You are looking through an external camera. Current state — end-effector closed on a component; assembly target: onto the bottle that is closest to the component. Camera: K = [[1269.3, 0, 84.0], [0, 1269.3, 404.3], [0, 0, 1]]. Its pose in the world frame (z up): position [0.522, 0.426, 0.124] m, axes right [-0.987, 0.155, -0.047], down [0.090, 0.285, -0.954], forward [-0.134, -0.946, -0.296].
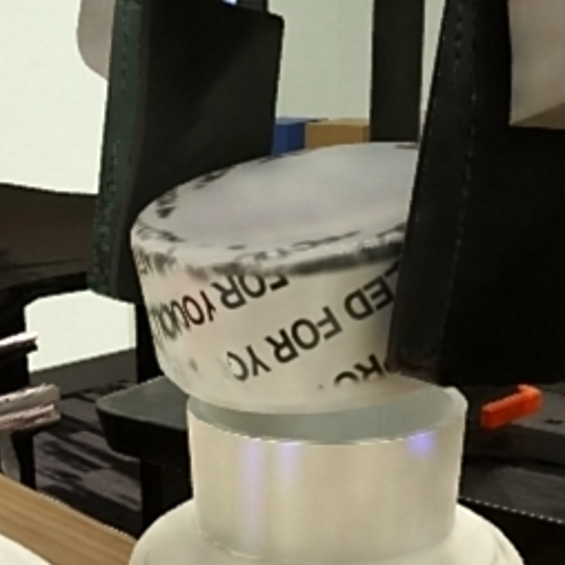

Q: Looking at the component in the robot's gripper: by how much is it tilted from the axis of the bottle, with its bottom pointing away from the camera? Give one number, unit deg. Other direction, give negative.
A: 9

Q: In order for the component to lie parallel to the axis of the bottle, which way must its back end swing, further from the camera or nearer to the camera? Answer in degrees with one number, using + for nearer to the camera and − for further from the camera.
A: -9

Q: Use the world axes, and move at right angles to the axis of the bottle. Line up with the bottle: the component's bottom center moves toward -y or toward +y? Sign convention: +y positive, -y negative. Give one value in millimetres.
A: 1.9

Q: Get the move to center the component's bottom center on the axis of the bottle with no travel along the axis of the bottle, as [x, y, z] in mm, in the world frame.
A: [1.2, 1.9, 0.0]

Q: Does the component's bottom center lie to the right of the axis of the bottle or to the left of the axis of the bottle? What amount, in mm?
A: right, 0.5 mm

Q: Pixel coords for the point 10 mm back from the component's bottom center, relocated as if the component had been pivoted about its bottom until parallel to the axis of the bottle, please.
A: [329, 254]

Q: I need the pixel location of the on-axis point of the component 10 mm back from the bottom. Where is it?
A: [317, 259]

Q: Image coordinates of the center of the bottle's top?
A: [323, 399]

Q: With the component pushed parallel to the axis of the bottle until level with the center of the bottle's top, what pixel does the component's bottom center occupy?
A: [328, 393]

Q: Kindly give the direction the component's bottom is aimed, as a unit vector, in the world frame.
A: [-0.17, -0.11, -0.98]

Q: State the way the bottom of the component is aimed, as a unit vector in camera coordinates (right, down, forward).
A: [0.20, 0.89, 0.42]

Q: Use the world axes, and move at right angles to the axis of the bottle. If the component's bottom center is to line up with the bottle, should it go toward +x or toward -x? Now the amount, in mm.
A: +x, 1.2 mm

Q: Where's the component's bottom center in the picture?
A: [328, 342]

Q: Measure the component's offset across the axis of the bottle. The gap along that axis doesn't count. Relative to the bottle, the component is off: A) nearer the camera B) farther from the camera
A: B

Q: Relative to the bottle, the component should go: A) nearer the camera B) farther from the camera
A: A

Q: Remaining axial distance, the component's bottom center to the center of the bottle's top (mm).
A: 6.1 mm

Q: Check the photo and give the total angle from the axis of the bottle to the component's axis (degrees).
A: 12°
